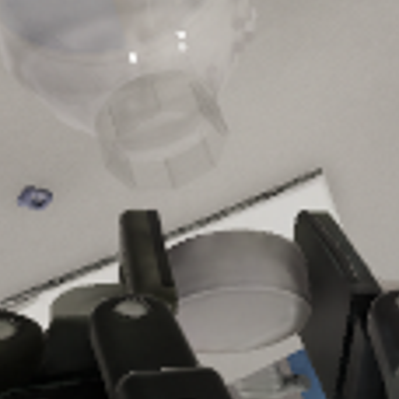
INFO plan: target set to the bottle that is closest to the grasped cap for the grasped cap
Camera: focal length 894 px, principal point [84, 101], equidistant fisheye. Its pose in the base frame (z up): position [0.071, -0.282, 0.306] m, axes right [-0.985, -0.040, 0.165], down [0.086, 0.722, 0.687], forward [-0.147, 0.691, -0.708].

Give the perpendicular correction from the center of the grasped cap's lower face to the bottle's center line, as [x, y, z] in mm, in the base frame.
[8.5, -12.7, 0.0]

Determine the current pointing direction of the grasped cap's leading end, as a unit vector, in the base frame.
[-0.16, -0.12, -0.98]

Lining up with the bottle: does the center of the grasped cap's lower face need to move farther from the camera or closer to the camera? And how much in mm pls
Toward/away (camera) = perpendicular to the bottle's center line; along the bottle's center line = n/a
Closer, 15 mm

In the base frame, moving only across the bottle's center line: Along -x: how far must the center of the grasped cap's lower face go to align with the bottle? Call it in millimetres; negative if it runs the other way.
-9

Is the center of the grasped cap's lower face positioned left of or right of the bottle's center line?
Right

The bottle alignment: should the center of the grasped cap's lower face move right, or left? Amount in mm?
Left, 4 mm

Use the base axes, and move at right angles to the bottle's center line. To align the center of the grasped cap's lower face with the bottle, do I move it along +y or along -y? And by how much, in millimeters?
-y, 13 mm

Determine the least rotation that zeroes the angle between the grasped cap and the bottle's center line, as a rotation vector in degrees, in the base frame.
[7, -9, 0]

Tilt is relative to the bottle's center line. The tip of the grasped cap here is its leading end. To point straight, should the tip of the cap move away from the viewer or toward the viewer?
away

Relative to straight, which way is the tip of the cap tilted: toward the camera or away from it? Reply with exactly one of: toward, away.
toward

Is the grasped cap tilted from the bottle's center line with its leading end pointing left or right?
Right

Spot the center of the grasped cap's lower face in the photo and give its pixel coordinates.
[227, 267]

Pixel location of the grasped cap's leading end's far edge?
[238, 300]

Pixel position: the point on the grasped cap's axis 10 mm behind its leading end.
[231, 314]

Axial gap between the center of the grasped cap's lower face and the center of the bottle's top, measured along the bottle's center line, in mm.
19 mm

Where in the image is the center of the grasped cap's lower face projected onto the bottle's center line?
[192, 231]

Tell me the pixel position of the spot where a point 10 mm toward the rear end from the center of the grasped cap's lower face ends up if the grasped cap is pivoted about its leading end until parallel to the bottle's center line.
[241, 310]

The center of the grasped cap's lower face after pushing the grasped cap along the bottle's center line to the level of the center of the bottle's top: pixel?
[201, 190]
